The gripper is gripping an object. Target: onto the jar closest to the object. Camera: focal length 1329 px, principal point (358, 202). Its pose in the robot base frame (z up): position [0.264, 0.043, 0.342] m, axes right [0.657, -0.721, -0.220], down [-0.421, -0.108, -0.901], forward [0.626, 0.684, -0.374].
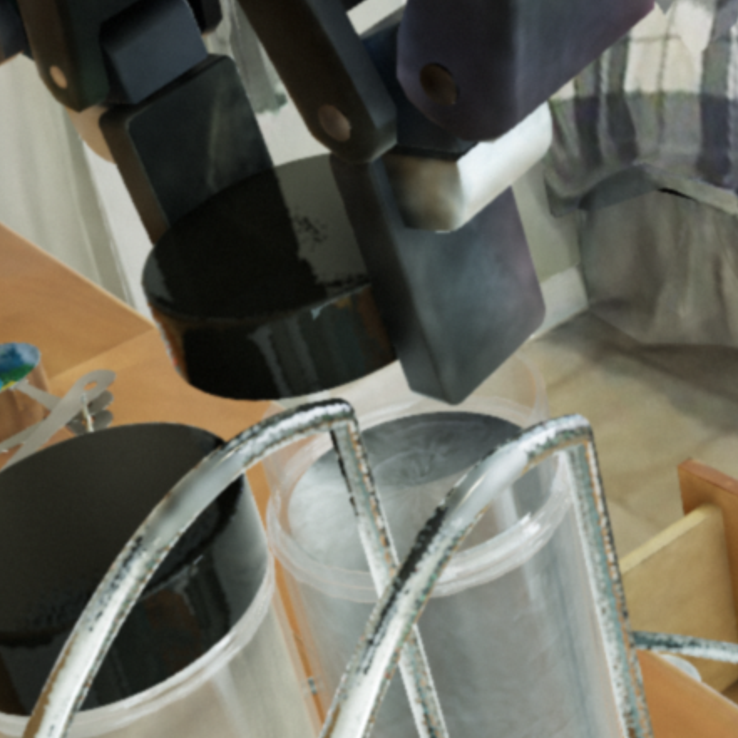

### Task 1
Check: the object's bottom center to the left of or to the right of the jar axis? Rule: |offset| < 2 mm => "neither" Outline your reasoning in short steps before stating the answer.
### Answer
Bottom at (318, 302), jar at (398, 407)
Gap along the axis ≈ 12.6 mm
Pushed straight on, it lands at (338, 378)
Its miss has a component of 51.0 px to the left
Scale that way ≈ 7.13 px/mm
Offset = 51.0 / 7.13 = 7.2 mm
So: Left
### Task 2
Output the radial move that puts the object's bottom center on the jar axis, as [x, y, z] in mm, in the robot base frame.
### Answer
[-2.4, -13.8, 0.0]
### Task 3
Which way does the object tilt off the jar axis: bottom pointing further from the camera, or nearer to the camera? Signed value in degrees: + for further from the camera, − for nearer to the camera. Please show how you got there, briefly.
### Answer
Bottom at (318, 302)
10 mm back along its center line: (297, 242)
If it were straight, that would be at (301, 238)
The difference has a component of 2.3 px nearer to the camera
At about 2.84 px/mm, that's 2.3 / 2.84 = 0.8 mm
Its top leans asin(0.8 / 10) = 5° that way, so its bottom points further from the camera
So: 5
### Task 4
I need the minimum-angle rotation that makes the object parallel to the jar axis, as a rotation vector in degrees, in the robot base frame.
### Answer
[-1, 6, 0]
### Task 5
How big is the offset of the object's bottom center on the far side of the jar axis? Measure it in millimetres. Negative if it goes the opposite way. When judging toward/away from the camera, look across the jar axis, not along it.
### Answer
12.0
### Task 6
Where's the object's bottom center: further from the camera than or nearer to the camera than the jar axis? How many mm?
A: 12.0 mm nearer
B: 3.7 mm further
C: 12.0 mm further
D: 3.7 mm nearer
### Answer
C
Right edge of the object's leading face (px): (467, 253)
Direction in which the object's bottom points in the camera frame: [0.28, 0.85, 0.45]
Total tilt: 6°
